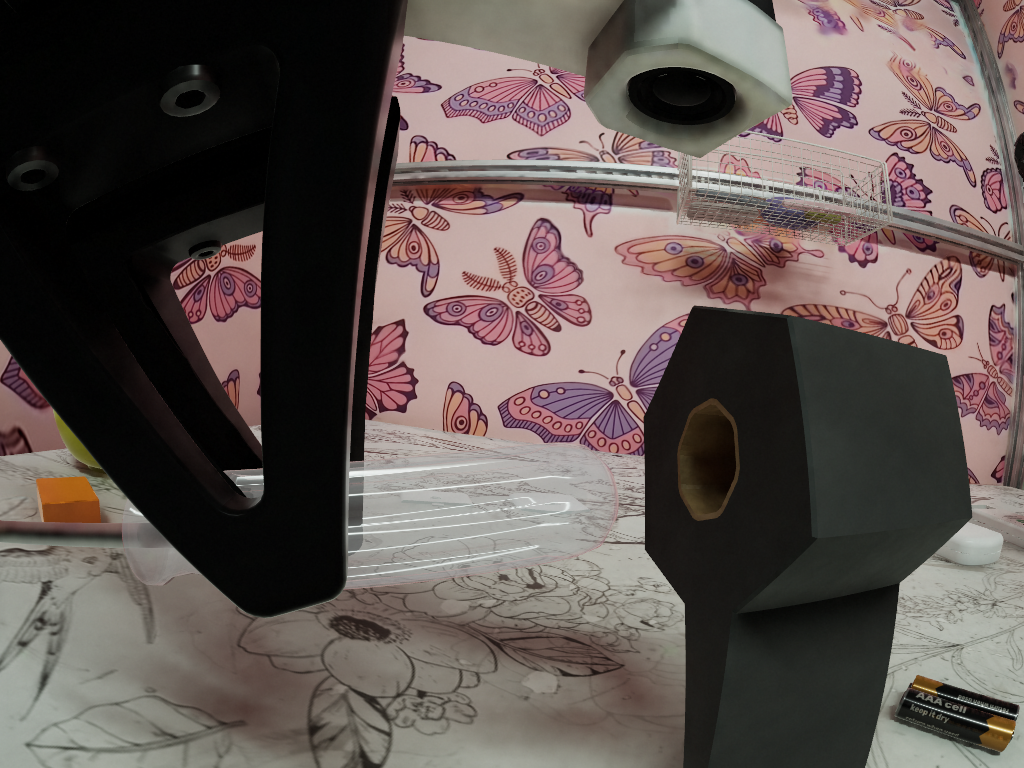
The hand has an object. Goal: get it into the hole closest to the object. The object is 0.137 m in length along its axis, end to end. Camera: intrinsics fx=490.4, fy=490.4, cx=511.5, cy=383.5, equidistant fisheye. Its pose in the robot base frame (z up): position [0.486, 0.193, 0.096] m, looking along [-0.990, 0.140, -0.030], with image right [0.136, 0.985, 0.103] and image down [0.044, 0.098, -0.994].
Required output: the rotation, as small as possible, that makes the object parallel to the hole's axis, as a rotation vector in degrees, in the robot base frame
[-10, 0, -6]
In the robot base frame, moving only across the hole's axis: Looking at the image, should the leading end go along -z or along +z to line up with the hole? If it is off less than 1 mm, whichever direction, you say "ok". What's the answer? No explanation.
+z
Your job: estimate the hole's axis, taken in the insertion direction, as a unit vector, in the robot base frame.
[0.00, 1.00, 0.00]
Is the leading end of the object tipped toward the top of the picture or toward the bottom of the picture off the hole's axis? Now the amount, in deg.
11° up
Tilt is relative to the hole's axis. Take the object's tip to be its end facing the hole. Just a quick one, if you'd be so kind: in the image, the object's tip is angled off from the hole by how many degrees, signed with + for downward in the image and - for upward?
-11°
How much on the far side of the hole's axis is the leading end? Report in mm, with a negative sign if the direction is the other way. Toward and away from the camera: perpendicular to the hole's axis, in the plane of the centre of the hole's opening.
-2
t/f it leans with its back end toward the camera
true
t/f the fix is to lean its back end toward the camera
false
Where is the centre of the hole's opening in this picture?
[705, 460]
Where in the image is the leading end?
[609, 492]
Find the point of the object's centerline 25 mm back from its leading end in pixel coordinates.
[452, 516]
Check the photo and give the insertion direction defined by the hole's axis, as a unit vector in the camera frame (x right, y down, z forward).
[0.99, 0.10, 0.14]
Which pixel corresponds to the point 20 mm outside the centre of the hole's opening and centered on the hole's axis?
[599, 454]
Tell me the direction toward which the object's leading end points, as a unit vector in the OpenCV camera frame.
[0.97, -0.08, 0.24]
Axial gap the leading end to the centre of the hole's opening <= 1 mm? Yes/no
No
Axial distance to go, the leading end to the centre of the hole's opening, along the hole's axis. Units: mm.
19 mm
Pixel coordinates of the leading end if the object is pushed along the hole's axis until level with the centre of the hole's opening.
[709, 495]
